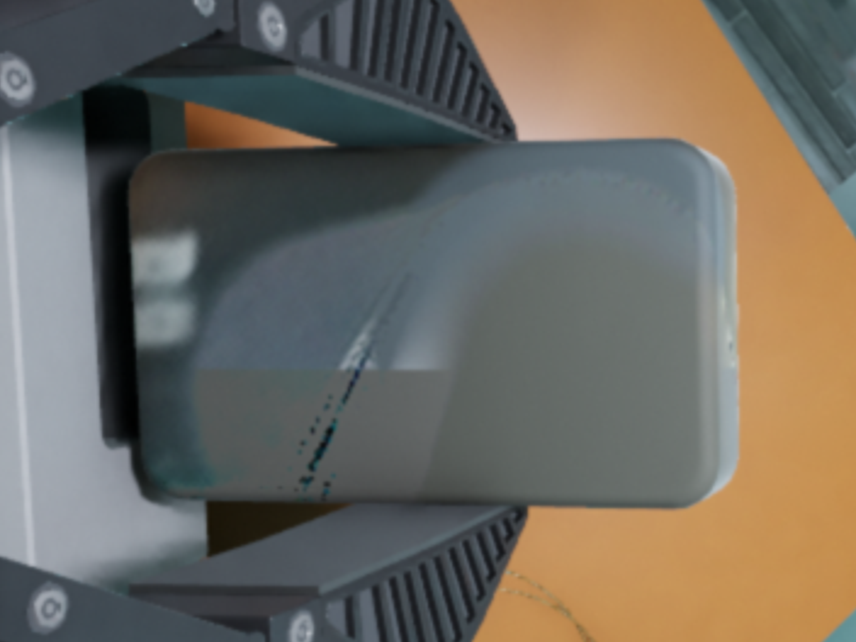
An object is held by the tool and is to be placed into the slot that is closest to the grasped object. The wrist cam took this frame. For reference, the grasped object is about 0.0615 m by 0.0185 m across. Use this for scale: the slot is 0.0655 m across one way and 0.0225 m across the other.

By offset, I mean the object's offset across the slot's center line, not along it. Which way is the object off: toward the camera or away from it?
Away from the camera, 1.3 mm.
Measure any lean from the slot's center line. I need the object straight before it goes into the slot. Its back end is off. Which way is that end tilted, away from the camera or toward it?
Toward the camera.
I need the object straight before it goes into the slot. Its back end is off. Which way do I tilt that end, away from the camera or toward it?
Away from the camera.
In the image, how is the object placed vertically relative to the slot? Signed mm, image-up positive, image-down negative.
-11.5 mm
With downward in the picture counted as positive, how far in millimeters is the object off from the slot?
+11.5 mm
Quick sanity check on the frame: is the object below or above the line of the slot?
Below
